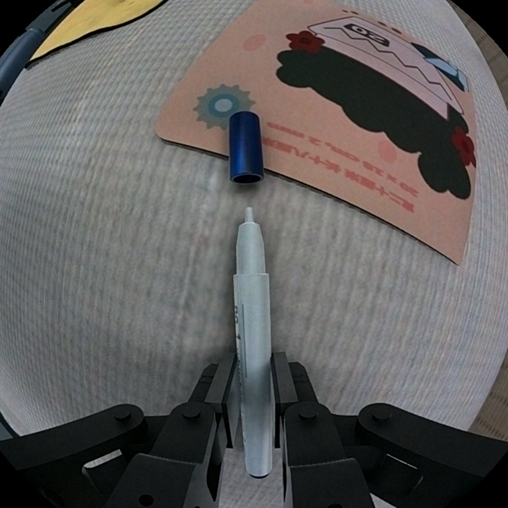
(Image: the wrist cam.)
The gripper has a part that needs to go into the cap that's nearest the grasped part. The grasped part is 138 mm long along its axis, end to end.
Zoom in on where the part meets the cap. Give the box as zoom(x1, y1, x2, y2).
zoom(170, 140, 330, 300)
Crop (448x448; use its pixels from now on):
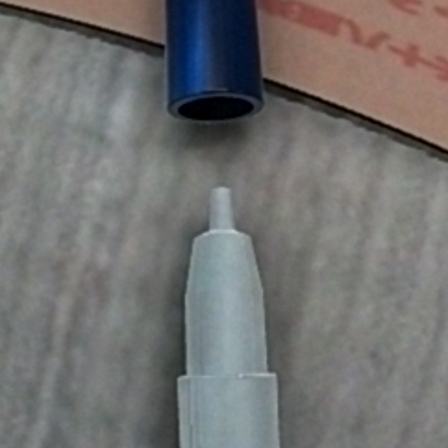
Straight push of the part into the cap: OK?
Not yet. Tilt the part's tail end 5 deg further from the camera, pivoting on its leading end. Shift the part 2.3 mm further from the camera. Then push it straight in.
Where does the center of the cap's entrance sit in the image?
(215, 109)
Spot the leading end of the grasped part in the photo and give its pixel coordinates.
(220, 190)
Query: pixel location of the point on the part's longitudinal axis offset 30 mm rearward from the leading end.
(228, 401)
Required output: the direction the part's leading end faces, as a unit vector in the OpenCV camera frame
[-0.04, -1.00, 0.07]
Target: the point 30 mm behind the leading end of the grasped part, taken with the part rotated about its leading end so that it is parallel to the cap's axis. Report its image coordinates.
(232, 399)
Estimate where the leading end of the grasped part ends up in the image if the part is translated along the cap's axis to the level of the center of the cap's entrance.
(216, 104)
